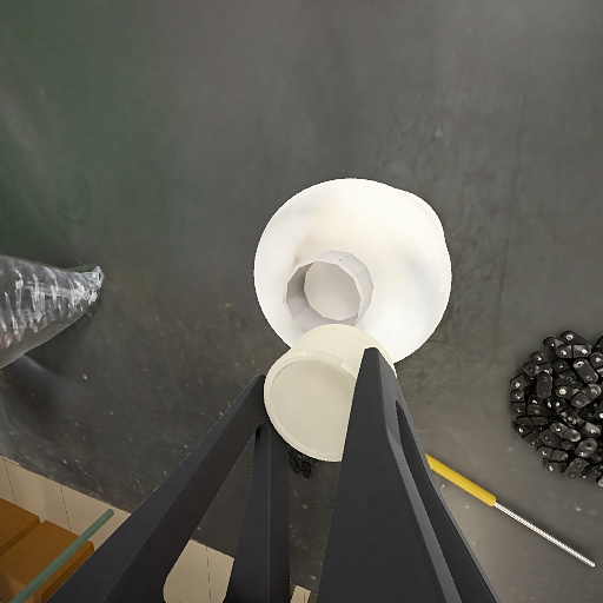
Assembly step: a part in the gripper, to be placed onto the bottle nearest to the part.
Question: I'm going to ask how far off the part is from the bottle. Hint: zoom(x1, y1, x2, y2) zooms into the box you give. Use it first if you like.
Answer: zoom(120, 220, 480, 580)
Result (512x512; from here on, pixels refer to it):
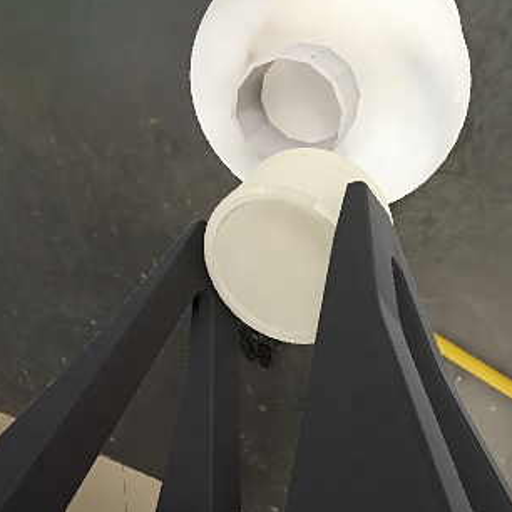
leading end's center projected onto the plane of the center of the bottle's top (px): (320, 207)
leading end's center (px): (313, 220)
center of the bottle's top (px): (286, 113)
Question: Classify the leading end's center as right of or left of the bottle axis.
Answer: right
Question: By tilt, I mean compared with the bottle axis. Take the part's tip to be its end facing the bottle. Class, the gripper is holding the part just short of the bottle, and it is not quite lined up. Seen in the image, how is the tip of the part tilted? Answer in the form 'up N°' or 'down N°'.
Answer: down 2.7°
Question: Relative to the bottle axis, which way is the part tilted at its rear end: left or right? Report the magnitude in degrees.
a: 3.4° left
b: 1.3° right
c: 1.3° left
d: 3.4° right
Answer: a
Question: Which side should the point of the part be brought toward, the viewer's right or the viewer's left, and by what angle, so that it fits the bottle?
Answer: The viewer's left, 3.4°
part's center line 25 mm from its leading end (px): (278, 268)
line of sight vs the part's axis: 29.9°
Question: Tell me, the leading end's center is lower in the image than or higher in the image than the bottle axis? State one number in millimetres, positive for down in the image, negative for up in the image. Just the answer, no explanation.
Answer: +25.6
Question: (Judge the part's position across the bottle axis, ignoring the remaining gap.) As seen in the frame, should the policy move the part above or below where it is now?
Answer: Above
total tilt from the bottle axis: 4.3°
